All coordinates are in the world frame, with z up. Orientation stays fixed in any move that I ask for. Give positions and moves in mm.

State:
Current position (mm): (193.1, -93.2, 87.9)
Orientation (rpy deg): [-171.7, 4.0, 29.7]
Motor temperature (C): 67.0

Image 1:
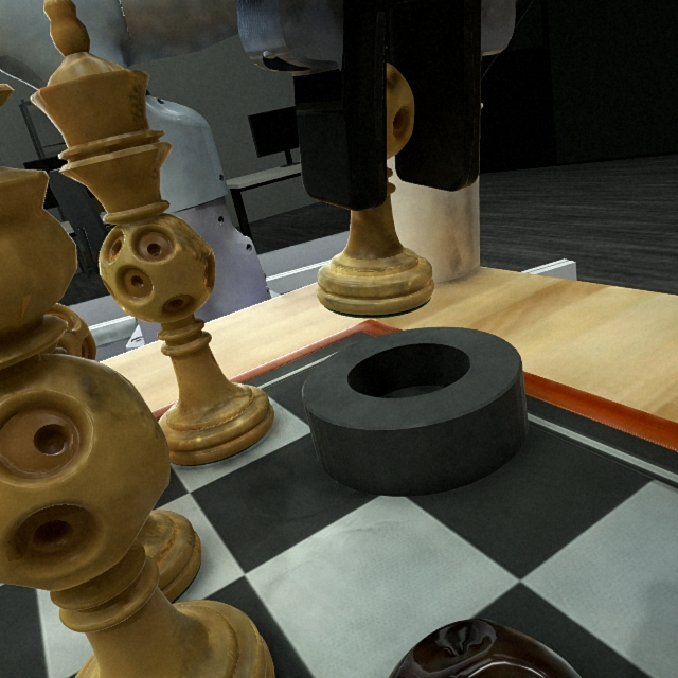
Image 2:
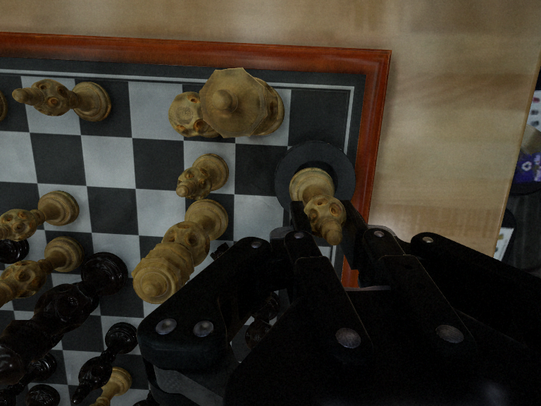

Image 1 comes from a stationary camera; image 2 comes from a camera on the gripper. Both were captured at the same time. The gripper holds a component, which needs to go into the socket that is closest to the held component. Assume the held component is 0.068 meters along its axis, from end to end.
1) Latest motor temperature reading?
67.0 C

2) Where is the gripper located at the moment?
(193.1, -93.2, 87.9)
